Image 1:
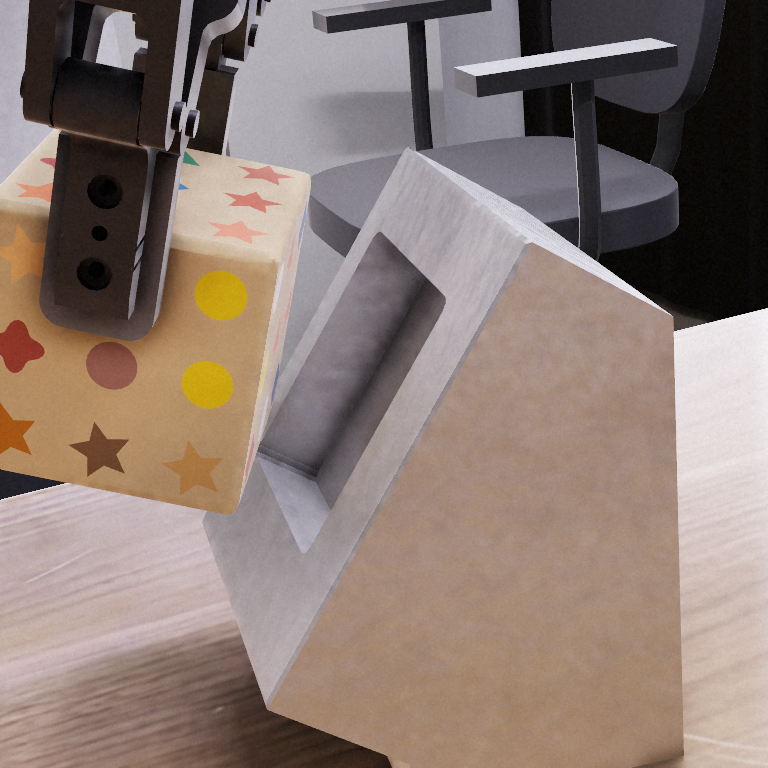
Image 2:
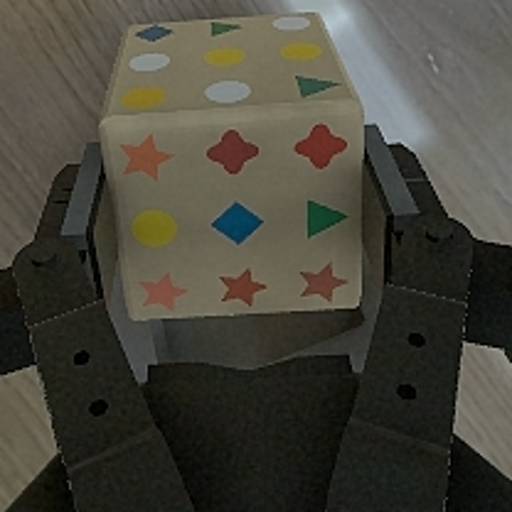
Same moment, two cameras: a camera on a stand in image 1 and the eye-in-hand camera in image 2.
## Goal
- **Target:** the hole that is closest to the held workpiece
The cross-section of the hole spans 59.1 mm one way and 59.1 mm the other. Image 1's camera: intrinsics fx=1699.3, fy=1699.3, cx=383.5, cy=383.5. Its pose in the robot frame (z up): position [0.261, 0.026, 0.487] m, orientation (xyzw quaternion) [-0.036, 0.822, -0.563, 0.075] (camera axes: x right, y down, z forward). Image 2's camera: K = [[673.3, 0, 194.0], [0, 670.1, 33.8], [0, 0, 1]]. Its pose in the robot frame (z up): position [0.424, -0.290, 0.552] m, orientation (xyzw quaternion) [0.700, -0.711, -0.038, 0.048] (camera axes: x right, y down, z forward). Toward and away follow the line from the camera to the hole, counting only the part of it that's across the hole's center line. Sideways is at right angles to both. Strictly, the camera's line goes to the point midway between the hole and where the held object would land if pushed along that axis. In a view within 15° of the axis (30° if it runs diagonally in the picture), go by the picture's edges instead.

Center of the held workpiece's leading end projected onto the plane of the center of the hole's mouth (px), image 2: (251, 266)

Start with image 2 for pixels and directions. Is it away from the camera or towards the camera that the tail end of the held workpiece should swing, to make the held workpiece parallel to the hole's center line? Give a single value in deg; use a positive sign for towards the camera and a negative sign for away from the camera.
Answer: 15.3
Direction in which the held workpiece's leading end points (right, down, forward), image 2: [0.08, 0.92, 0.38]
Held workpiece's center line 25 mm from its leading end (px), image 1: (160, 315)
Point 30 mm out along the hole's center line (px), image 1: (218, 324)
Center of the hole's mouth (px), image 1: (343, 383)

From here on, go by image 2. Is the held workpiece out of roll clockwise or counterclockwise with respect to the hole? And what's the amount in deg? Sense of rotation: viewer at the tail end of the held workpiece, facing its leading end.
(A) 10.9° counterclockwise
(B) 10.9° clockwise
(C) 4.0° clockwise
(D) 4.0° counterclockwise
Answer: B

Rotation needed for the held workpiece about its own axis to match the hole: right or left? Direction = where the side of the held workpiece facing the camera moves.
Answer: Right
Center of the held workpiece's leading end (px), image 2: (237, 240)
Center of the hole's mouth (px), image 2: (235, 267)
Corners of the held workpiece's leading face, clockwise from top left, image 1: (314, 172), (274, 403), (236, 519), (279, 259)
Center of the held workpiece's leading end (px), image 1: (276, 339)
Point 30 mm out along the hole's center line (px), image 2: (206, 217)

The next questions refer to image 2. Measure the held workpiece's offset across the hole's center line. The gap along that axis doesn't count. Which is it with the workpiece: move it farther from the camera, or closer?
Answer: Move it farther from the camera, 2 mm.

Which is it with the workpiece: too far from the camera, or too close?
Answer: Too close to the camera, 2 mm.
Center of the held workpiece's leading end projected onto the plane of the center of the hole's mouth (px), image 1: (342, 370)
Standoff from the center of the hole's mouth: 16 mm
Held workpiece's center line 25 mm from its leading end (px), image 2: (232, 166)

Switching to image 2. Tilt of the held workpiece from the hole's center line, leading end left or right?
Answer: Left

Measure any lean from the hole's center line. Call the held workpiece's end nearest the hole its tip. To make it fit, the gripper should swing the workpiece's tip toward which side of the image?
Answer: Right

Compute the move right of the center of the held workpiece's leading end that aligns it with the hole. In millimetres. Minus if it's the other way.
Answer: -4

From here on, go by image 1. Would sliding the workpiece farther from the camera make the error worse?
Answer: Yes

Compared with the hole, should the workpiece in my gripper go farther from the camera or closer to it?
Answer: It should go closer to the camera.
